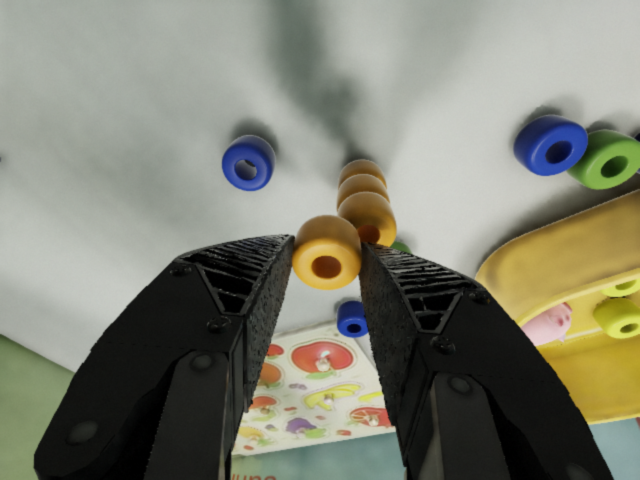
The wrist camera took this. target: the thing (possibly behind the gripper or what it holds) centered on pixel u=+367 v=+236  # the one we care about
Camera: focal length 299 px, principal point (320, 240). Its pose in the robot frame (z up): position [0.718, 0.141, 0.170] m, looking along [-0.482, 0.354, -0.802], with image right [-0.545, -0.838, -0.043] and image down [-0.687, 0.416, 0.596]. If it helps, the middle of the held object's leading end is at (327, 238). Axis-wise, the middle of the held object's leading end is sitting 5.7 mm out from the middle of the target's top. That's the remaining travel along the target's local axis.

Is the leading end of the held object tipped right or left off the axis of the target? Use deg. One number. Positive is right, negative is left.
0
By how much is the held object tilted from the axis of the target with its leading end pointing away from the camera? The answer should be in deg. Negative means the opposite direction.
1
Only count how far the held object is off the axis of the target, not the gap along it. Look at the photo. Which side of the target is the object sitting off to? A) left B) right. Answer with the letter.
A
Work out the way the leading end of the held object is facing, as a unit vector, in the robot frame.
[-0.01, 0.00, -1.00]
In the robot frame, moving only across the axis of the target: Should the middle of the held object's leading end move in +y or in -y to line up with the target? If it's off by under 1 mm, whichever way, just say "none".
-y
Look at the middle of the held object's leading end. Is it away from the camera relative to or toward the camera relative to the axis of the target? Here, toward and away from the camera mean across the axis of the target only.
toward
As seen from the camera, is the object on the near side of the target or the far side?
near
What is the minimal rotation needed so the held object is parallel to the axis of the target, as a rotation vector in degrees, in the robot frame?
[0, -1, 0]
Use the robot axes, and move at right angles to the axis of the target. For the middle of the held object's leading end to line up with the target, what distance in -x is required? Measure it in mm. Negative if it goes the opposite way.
11.5
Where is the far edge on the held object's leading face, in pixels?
(330, 262)
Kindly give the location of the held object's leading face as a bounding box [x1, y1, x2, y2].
[297, 212, 357, 262]
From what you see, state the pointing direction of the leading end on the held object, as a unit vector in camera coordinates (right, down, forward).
[0.05, -0.59, 0.81]
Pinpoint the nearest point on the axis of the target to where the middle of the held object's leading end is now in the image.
(368, 243)
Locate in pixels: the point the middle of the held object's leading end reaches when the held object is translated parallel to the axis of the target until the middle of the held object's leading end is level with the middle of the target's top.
(327, 231)
